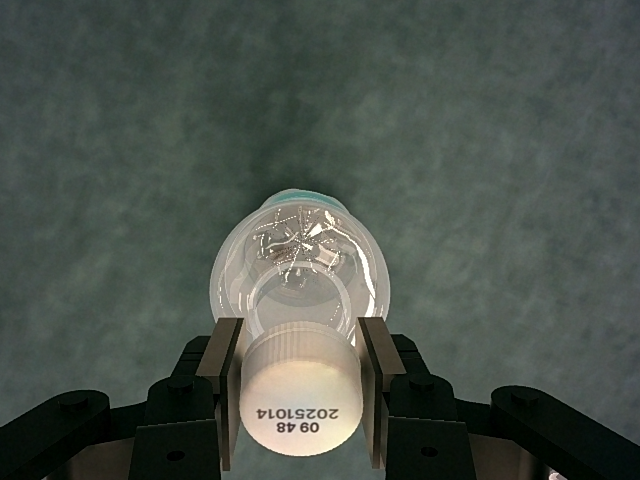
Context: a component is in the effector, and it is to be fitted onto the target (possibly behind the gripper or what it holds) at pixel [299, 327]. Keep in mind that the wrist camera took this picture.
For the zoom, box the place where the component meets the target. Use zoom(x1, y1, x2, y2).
zoom(170, 180, 470, 480)
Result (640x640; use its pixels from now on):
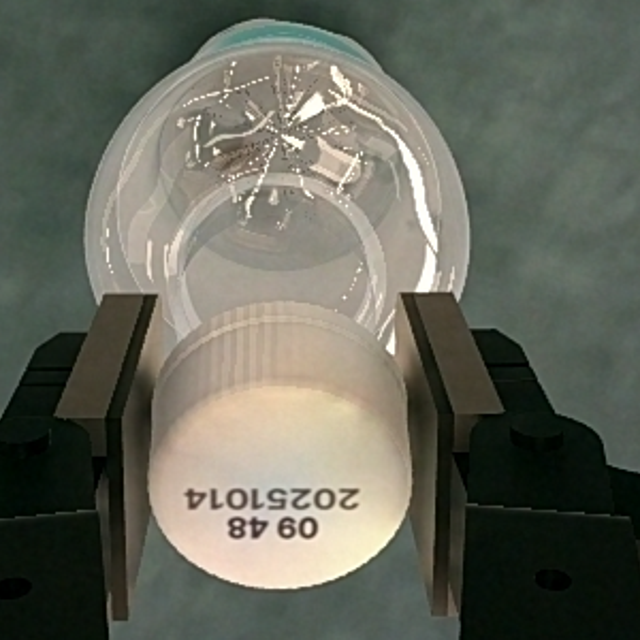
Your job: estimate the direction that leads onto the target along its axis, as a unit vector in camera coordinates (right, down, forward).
[-0.03, -0.14, 0.99]
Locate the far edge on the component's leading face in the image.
[277, 508]
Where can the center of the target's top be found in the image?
[275, 315]
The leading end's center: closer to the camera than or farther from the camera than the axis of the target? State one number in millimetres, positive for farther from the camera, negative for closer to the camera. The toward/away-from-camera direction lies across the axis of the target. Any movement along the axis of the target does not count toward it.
+9.8
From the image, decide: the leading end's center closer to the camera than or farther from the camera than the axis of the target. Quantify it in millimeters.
9.8 mm farther
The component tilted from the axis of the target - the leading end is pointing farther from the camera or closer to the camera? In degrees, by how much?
17° closer
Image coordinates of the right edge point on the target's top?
[376, 317]
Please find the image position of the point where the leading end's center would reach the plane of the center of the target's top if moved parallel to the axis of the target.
[280, 391]
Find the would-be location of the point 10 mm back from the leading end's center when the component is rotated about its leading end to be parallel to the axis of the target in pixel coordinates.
[279, 440]
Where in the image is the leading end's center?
[280, 408]
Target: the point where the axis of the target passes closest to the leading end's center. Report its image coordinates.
[274, 329]
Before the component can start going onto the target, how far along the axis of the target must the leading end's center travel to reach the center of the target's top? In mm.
5.8 mm
